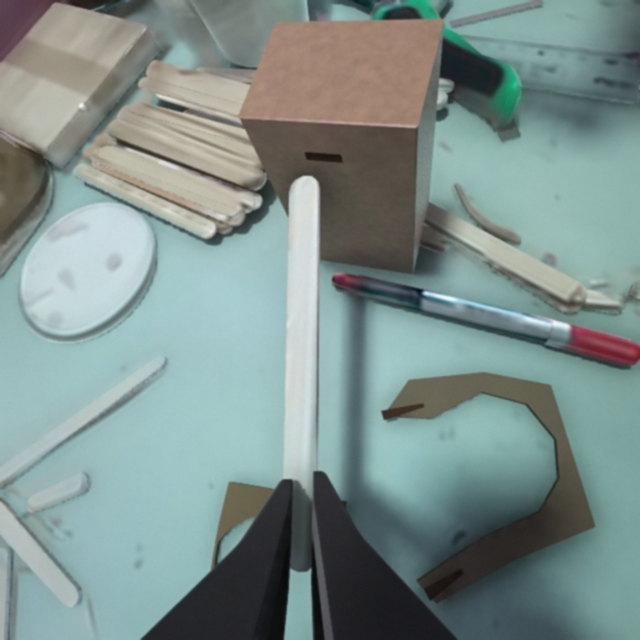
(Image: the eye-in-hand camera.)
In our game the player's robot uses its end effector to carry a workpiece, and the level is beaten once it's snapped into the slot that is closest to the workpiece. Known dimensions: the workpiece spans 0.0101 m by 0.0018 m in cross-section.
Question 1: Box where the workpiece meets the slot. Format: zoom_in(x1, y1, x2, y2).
zoom_in(220, 130, 380, 290)
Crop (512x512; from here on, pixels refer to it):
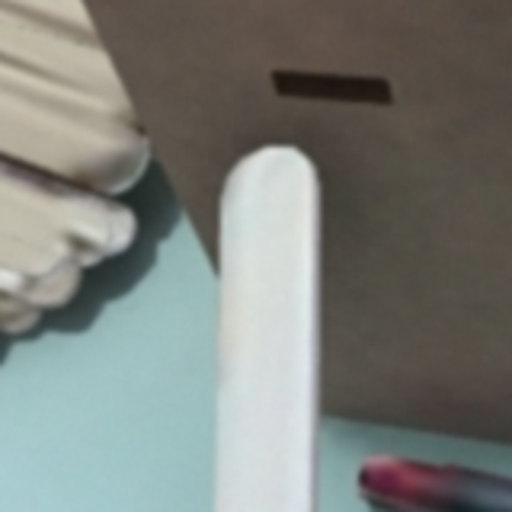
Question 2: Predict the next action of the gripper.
Swing the workpiece's tail end 16° left and 3° toward the camera, pivoting on its leading end. Twist it 11° clockwise, as seen from its tail end. Shift the workpiece 3.7 mm right and 5.4 mm toward the camera. Then guide it straight in.
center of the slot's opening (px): (331, 87)
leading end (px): (270, 151)
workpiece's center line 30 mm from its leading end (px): (266, 444)
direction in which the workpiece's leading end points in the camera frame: [0.01, -0.98, 0.18]
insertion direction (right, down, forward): [0.26, -0.93, 0.27]
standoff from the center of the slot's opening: 5.3 mm
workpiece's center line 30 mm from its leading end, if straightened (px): (181, 422)
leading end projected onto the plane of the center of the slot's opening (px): (284, 107)
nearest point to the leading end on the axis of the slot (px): (316, 133)
